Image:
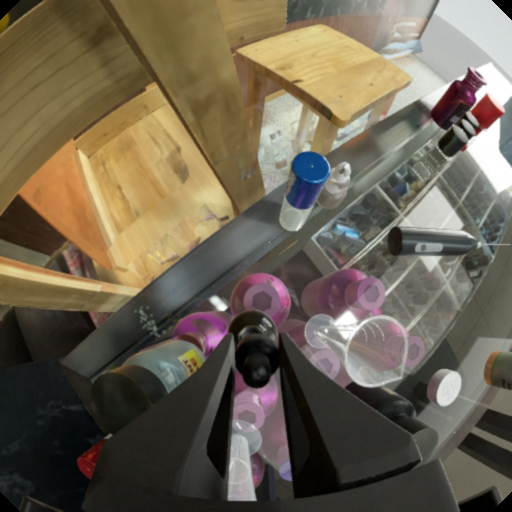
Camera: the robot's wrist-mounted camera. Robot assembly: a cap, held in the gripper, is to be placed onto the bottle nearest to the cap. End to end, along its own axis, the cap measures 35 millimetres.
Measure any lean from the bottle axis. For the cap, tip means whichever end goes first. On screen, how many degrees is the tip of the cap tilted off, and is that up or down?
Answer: 6°, up

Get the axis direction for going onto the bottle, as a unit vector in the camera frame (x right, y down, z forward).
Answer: [0.01, 0.21, 0.98]

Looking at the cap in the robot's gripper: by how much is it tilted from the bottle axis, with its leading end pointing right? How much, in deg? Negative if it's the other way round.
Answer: 0

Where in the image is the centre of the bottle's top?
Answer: (251, 340)

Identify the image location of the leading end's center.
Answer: (257, 353)

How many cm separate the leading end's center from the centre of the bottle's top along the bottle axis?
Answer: Can't tell exactly from nearly end-on: probably 1.30 to 2.80 cm. A look from the side would settle it.

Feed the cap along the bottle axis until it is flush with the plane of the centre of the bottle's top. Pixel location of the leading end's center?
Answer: (257, 347)

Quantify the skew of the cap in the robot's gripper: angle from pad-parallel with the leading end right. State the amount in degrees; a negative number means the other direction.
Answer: +1

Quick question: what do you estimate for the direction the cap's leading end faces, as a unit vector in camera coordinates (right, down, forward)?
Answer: [0.01, 0.10, 1.00]

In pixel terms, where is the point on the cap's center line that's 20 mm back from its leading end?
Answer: (256, 366)

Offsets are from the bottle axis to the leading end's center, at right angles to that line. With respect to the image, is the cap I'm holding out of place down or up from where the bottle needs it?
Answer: down

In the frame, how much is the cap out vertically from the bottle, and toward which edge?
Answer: 4.1 mm, toward the bottom edge
